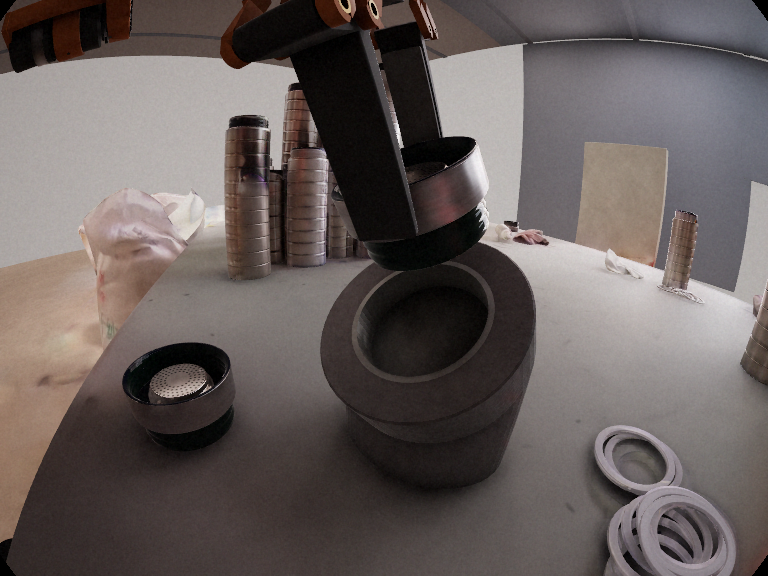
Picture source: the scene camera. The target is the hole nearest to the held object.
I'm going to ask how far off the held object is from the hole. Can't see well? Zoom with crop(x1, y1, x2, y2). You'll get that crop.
crop(220, 120, 560, 460)
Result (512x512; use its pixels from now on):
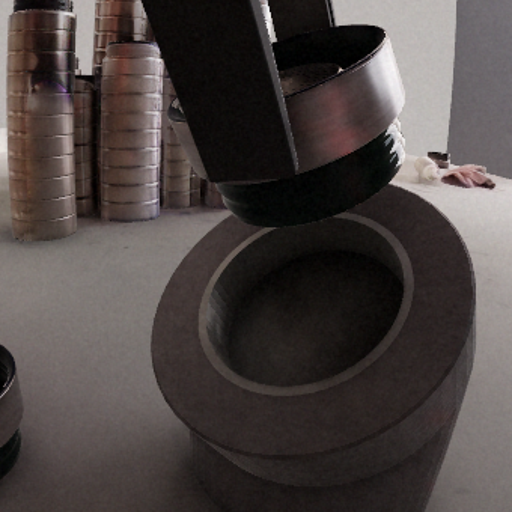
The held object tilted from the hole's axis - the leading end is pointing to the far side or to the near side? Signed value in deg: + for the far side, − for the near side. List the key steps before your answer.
Leading end at [314, 171]
30 mm back along its center line: [282, 86]
If it were straight, that would be at [283, 93]
The difference has a component of 8.0 px to the far side
At about 1.54 px/mm, that's 8.0 / 1.54 = 5.2 mm
Its rear end leans asin(5.2 / 30) = 10° that way, so its leading end points to the near side
Answer: -10
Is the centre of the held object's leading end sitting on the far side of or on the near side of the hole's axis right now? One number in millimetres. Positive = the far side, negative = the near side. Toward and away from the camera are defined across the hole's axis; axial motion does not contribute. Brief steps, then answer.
Leading end at [314, 171], hole at [300, 292]
Gap along the axis ≈ 15.1 mm
Pushed straight in, it lands at [326, 204]
Its miss has a component of 70.1 px to the far side
Scale that way ≈ 2.23 px/mm
Offset = 70.1 / 2.23 = 31.4 mm
Answer: 31.4
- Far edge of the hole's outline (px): [277, 227]
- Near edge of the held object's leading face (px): [339, 215]
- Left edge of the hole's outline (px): [206, 329]
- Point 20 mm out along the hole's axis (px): [278, 248]
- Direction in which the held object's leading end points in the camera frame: [0.37, 0.76, 0.54]
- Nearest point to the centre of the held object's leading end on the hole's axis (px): [284, 259]
